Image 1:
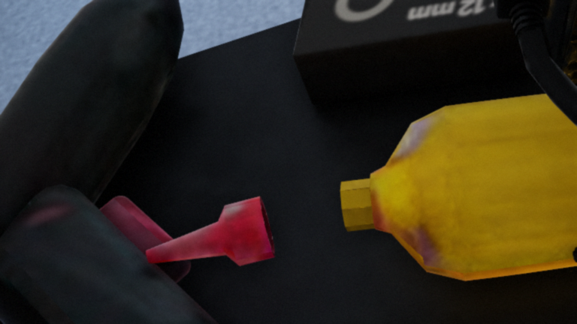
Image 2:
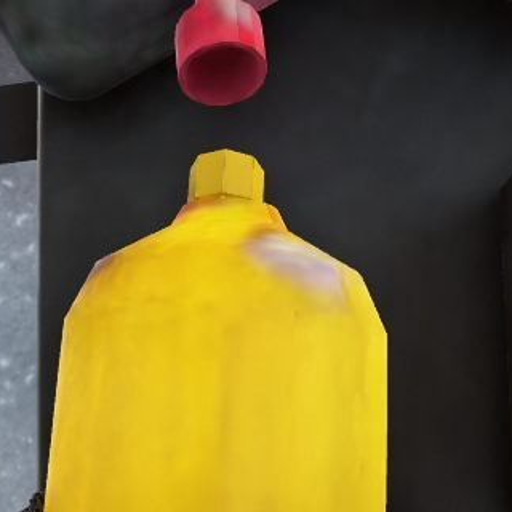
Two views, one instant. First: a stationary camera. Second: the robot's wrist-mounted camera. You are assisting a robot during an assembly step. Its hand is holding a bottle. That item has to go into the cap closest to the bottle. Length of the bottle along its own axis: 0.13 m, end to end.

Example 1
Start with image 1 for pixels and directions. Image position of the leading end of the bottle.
[344, 206]
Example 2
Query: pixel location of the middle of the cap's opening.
[266, 226]
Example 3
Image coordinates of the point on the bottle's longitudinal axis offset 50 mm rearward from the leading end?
[508, 186]
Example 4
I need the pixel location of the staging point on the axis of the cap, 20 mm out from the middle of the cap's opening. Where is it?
[330, 212]
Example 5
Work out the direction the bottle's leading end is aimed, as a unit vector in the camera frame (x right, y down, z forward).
[-0.98, 0.12, 0.15]
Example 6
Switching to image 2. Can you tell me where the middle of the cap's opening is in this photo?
[222, 75]
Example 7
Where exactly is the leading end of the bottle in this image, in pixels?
[227, 171]
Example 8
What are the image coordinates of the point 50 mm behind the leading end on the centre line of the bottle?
[210, 413]
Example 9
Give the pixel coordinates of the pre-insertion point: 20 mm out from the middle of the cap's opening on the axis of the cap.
[228, 156]
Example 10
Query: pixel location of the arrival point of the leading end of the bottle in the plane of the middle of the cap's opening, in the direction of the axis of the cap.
[219, 69]
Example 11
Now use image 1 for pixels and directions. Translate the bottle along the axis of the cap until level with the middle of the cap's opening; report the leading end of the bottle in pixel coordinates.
[265, 224]
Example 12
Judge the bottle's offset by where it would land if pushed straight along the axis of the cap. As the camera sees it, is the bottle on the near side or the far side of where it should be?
the near side
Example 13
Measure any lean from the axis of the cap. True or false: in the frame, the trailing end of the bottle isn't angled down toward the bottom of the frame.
False
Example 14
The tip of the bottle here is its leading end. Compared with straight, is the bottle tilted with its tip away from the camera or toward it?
It's tilted with its tip away from the camera.
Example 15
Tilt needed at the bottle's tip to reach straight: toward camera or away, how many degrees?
Toward, 5°
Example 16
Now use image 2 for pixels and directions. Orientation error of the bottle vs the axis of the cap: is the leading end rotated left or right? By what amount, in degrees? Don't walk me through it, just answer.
right, 7 degrees
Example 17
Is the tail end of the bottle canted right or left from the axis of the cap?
left
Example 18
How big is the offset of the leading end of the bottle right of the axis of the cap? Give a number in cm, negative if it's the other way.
-0.1
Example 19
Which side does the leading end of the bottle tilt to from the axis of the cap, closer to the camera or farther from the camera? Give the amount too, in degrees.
0 degrees
